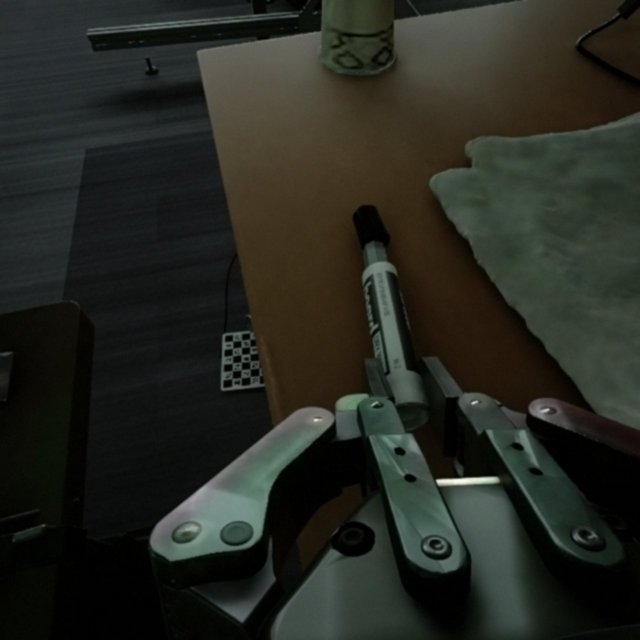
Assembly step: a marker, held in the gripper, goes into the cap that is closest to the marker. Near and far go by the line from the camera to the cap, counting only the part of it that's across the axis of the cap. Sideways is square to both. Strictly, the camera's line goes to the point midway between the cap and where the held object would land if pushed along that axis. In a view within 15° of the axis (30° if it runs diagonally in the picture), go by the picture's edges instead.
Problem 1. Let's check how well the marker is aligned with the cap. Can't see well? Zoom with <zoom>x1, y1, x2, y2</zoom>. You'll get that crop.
<zoom>320, 220, 420, 320</zoom>
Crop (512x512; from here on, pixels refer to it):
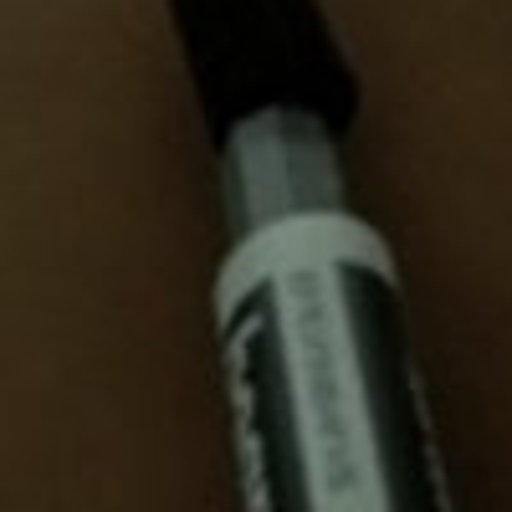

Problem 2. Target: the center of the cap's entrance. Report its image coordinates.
[286, 119]

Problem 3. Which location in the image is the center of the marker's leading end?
[279, 155]

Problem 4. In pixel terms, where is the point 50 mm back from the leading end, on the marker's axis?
[333, 436]

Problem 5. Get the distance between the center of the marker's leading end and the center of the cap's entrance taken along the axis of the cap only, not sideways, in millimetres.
3.7 mm

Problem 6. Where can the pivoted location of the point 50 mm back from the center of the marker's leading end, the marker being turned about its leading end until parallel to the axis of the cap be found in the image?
[413, 509]

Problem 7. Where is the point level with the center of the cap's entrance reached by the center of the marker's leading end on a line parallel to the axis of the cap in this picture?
[270, 133]

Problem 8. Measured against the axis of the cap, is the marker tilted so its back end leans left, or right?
left

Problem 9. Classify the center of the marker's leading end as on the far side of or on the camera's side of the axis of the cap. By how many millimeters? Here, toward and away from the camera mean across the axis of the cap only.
far side, 1.2 mm

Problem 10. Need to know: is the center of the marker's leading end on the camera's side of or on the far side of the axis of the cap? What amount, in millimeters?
far side, 1.2 mm

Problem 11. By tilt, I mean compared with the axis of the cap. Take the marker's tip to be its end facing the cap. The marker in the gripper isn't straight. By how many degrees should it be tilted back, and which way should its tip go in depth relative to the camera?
16°, tip toward the camera

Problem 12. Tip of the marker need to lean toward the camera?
Yes
